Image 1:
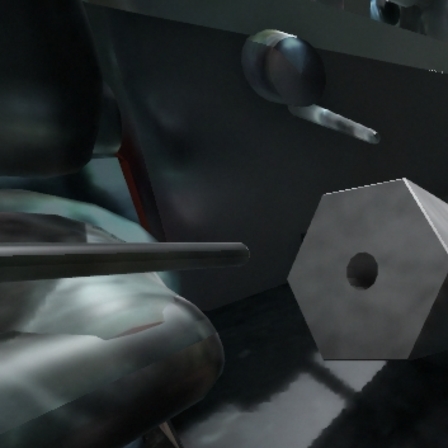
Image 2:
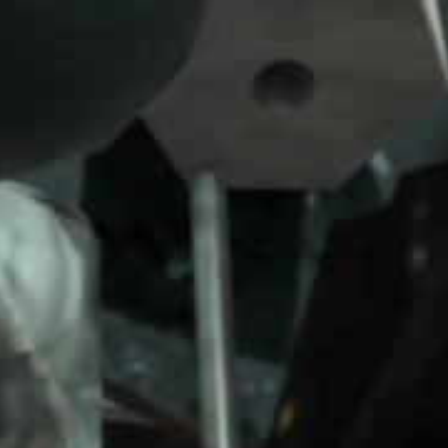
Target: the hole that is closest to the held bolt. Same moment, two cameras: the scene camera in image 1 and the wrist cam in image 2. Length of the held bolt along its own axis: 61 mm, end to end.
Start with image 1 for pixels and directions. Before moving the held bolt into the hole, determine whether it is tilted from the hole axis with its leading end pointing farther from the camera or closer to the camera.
farther
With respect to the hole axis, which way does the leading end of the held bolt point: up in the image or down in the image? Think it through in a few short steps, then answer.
Leading end at (242, 254)
20 mm back along its center line: (93, 259)
If it were straight, that would be at (88, 233)
The difference has a component of 25.2 px down in the image
At about 7.81 px/mm, that's 25.2 / 7.81 = 3.2 mm
Its tail end leans asin(3.2 / 20) = 9° that way, so its leading end points up in the image
=> up
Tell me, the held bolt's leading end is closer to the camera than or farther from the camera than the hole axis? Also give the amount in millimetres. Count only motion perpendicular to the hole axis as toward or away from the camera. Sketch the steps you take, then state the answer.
Image 1: leading end at (242, 254), hole at (362, 271)
Image 2: leading end at (207, 179), hole at (283, 86)
Let g be the gap along the axis, d the offset away from image 1's camera, and s the offset downward in image 1
s ≈ -0.2 mm
In image 1 it looks 20.8 mm out along the axis: 0.64 g + 0.77 d = 20.8
In image 2 it looks 9.3 mm out along the axis: 0.67 g - 0.3 d + 0.67 s = 9.3
Solving: g = 19.1 mm, d = 11.2 mm
=> farther, 11.2 mm
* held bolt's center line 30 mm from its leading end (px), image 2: (219, 407)
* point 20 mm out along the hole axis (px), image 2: (292, 201)
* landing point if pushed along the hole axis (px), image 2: (204, 70)
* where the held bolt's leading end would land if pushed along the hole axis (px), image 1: (323, 265)
